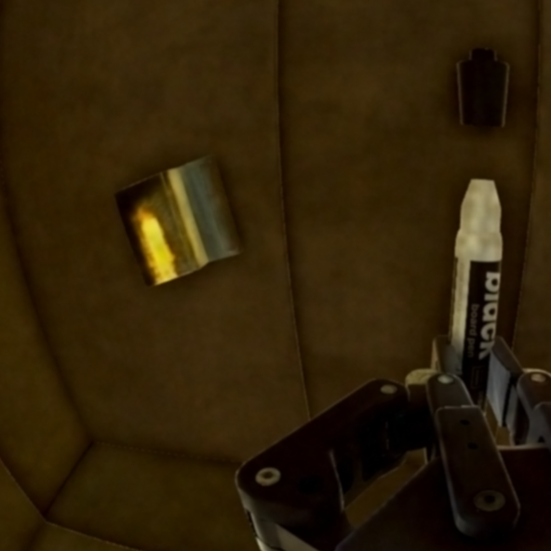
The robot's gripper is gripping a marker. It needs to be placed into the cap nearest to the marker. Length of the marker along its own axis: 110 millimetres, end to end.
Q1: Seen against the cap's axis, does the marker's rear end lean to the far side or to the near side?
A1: Near side
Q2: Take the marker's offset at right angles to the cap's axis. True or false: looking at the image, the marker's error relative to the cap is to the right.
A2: True
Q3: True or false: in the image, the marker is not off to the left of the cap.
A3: True
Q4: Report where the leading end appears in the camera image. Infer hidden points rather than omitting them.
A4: [482, 180]
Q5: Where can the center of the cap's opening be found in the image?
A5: [482, 124]
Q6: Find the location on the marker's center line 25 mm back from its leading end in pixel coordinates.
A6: [478, 247]
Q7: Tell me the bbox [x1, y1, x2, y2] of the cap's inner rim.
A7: [461, 124, 502, 126]
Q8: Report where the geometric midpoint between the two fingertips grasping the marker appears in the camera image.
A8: [465, 356]
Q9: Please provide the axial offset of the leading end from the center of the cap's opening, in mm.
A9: 20
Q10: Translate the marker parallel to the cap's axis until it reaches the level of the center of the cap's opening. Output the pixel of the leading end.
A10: [484, 124]
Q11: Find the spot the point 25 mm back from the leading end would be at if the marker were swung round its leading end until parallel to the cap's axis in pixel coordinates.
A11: [479, 245]
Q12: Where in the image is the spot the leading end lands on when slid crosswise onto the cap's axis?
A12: [480, 179]
